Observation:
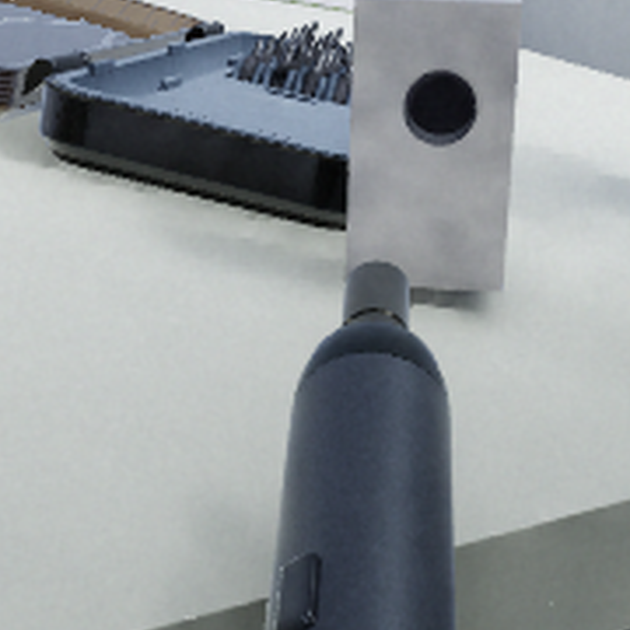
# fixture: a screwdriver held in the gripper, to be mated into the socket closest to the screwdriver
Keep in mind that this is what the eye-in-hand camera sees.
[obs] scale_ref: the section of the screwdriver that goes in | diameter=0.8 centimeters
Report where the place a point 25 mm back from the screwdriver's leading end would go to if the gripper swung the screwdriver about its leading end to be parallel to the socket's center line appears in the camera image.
[362, 347]

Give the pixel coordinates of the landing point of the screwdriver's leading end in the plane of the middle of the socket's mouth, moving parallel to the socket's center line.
[410, 149]

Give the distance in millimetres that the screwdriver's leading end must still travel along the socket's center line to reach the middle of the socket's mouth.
Can't tell exactly when looking along the axis: probably 102 to 130 mm. A look from the side would help.

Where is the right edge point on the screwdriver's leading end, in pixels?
[410, 287]

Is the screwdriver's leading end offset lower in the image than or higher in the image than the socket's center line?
lower

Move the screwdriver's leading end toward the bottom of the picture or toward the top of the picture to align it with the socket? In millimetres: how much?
up, 7 mm

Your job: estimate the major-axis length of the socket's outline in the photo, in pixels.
76 px

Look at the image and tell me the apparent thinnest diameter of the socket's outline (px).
73 px

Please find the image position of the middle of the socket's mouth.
[439, 108]

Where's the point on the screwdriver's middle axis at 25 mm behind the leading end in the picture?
[370, 420]

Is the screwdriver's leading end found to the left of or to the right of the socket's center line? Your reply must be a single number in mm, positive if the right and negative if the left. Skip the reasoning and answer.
-5

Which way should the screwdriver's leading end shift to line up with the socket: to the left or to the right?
right

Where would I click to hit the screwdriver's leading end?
[377, 286]

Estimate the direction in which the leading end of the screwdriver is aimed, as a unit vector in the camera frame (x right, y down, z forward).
[0.07, -0.60, 0.80]

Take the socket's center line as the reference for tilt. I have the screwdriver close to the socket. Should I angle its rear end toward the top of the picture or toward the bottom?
Top
